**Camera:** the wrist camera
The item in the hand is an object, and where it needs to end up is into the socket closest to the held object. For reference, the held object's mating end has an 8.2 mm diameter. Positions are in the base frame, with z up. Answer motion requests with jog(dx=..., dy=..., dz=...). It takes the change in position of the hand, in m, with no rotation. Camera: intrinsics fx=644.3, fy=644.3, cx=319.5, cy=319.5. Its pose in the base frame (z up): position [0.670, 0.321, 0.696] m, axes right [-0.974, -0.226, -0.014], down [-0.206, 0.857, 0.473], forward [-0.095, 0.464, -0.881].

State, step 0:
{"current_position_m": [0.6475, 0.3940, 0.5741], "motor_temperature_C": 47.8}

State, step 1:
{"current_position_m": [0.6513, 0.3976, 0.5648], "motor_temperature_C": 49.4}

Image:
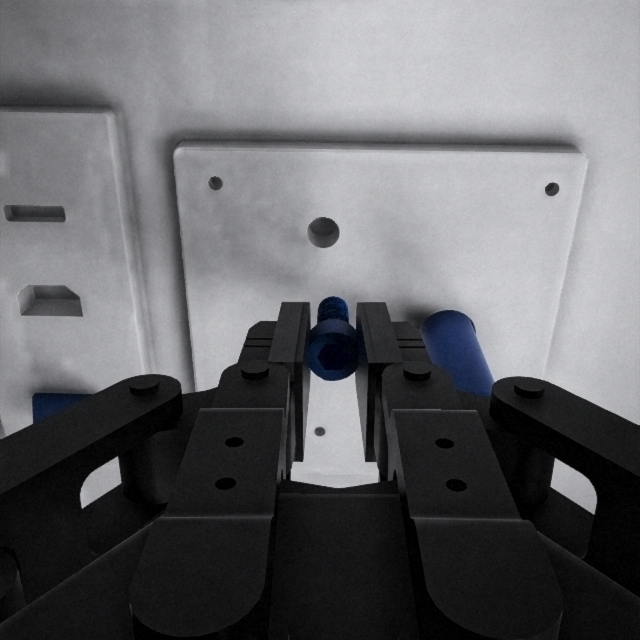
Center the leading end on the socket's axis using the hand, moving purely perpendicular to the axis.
jog(dx=0.0066, dy=-0.0158, dz=0.0000)
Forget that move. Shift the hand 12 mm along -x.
jog(dx=-0.0120, dy=0.0000, dz=0.0000)
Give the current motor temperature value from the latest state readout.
49.4 C
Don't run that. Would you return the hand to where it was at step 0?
jog(dx=-0.0038, dy=-0.0036, dz=0.0093)
